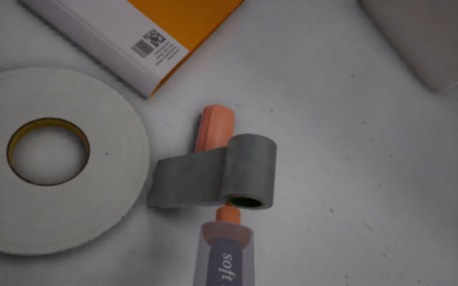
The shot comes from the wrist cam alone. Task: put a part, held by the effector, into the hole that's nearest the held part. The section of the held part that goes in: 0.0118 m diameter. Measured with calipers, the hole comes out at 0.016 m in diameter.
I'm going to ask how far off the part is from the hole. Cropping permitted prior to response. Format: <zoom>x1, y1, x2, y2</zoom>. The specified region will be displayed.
<zoom>170, 170, 280, 280</zoom>
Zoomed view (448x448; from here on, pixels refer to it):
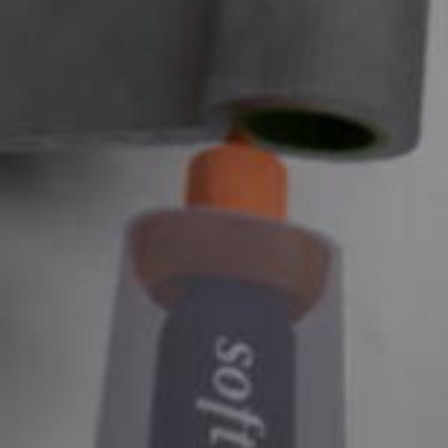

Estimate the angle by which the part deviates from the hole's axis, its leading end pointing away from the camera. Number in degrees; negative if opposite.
23

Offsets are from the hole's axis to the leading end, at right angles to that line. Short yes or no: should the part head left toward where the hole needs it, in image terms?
No

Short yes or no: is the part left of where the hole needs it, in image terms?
Yes

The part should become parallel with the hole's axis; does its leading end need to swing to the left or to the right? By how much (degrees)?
Right, 4°

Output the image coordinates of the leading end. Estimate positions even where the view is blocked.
(240, 129)

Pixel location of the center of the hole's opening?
(309, 131)

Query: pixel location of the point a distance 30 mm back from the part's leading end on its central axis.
(227, 359)

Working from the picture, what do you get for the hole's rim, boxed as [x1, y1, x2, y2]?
[243, 110, 376, 151]

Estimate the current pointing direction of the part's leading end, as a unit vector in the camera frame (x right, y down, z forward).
[0.04, -0.65, 0.76]

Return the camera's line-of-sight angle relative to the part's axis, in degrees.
52°

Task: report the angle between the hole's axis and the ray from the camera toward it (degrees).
74°

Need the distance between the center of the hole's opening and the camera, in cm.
15.7 cm

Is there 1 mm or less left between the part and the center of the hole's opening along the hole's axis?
Yes

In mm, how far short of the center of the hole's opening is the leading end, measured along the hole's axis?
1 mm

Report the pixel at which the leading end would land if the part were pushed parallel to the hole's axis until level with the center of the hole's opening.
(240, 124)
